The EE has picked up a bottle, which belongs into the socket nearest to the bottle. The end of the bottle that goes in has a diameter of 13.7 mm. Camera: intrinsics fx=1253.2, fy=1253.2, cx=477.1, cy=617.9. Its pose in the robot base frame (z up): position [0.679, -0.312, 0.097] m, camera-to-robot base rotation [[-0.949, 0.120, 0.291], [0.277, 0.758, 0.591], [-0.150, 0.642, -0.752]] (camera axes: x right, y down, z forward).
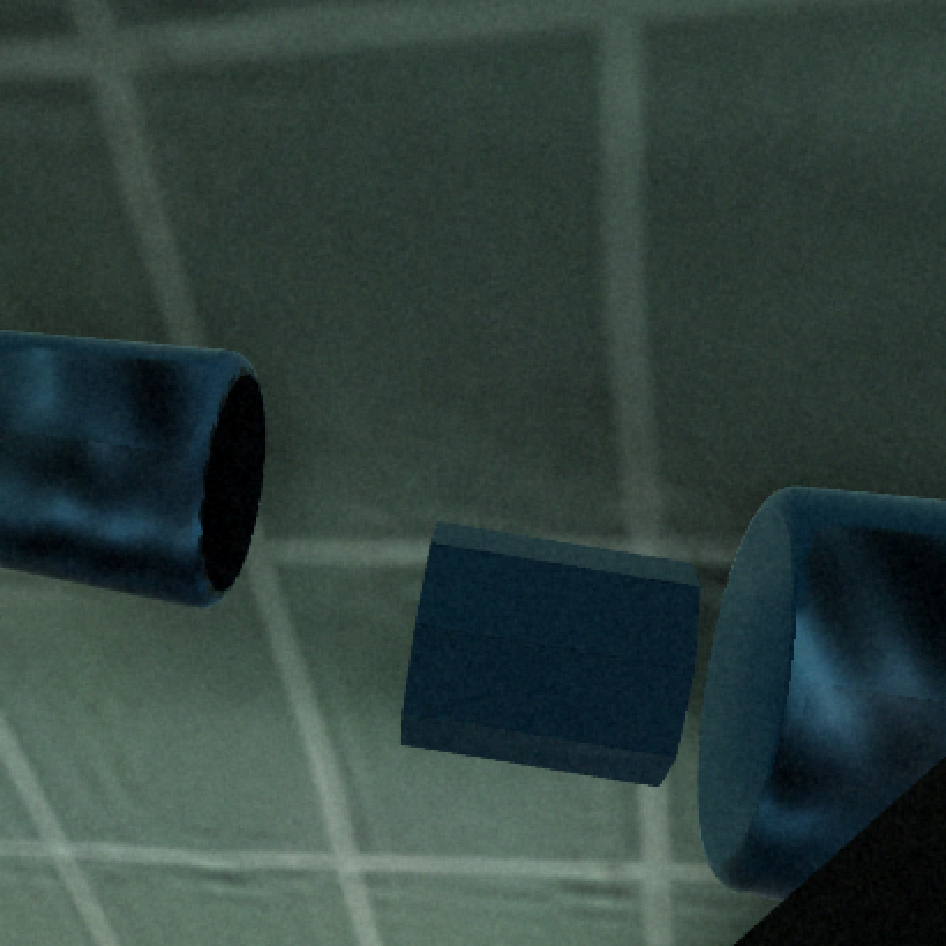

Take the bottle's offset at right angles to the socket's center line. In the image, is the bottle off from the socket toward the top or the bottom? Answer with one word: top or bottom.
bottom

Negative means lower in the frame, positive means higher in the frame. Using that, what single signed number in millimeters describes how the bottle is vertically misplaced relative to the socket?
-8.3 mm

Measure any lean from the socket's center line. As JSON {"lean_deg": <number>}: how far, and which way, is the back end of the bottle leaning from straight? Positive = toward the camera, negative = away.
{"lean_deg": -3}

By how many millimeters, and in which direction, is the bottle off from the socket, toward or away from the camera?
10.7 mm toward the camera

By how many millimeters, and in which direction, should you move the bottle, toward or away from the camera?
10.7 mm away from the camera

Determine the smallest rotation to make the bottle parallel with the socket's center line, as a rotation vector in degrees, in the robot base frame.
[1, 2, 2]

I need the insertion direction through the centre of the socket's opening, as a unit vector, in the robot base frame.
[0.93, -0.36, 0.01]

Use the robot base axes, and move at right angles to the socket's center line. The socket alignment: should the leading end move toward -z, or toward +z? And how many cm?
1.35 cm -z

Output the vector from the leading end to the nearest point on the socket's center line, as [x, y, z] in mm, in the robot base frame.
[0.3, 0.3, -13.5]

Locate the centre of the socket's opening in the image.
(235, 484)

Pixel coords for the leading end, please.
(418, 632)

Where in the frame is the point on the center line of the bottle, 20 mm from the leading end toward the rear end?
(723, 680)

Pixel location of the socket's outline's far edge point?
(260, 492)

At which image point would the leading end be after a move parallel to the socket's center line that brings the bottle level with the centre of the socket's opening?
(177, 595)
